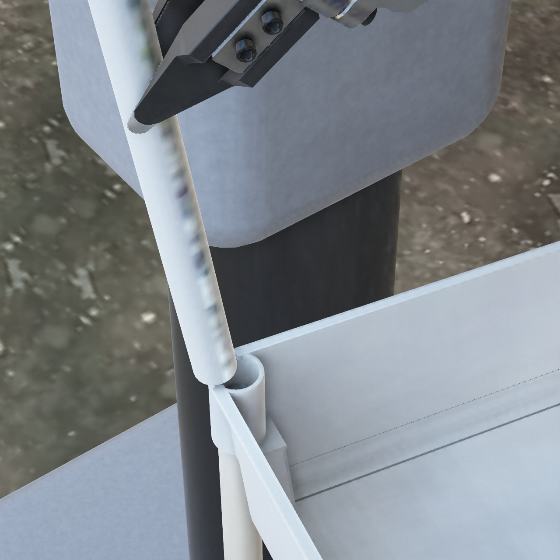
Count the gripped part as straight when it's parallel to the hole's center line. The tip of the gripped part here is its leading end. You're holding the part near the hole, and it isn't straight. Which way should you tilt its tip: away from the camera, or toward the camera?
toward
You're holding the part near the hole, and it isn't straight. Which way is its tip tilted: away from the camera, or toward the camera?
away
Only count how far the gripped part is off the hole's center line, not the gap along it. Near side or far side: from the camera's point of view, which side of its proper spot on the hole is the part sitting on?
Near side
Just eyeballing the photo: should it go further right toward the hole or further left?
It should go further right.
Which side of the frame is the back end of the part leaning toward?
Left
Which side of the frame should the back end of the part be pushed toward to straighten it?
Right
